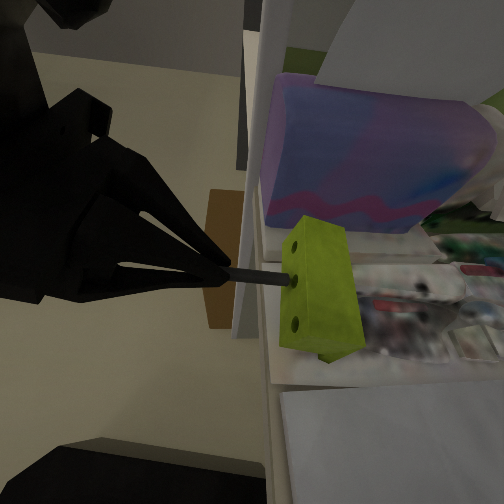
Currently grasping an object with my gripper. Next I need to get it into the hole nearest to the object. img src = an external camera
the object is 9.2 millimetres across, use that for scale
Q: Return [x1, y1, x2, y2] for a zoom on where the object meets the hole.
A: [230, 220, 330, 320]
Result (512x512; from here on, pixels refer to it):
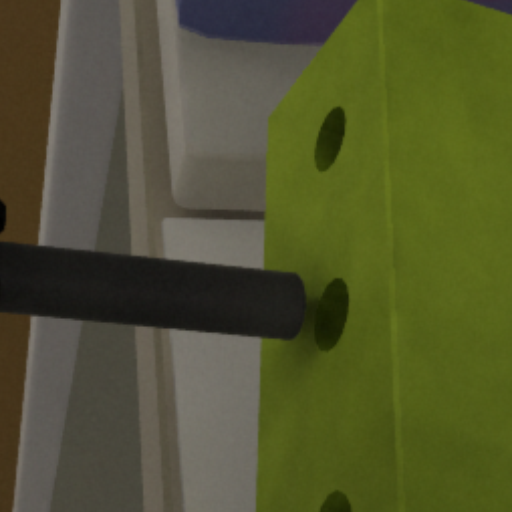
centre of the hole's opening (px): (331, 314)
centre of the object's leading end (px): (296, 306)
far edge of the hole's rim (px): (316, 311)
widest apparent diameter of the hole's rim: 75 px
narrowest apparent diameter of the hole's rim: 31 px
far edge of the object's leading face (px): (285, 304)
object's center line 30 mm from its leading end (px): (75, 284)
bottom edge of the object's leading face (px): (293, 341)
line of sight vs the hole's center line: 66°
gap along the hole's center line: 3.1 mm
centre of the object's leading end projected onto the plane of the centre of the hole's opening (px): (317, 312)
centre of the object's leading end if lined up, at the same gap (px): (309, 309)
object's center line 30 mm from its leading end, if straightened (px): (82, 254)

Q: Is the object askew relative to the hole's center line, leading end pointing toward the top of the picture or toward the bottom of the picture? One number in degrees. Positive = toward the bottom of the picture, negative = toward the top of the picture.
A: -8

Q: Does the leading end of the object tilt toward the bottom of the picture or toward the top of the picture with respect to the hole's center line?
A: up

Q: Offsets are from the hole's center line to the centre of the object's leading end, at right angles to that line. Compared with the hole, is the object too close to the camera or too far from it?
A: Too far

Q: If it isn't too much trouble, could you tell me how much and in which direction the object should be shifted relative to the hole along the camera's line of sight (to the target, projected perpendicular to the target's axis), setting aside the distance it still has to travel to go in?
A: 4.4 mm toward the camera

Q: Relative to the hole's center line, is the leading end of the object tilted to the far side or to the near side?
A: near side

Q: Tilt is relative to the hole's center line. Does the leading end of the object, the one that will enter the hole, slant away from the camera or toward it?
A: toward
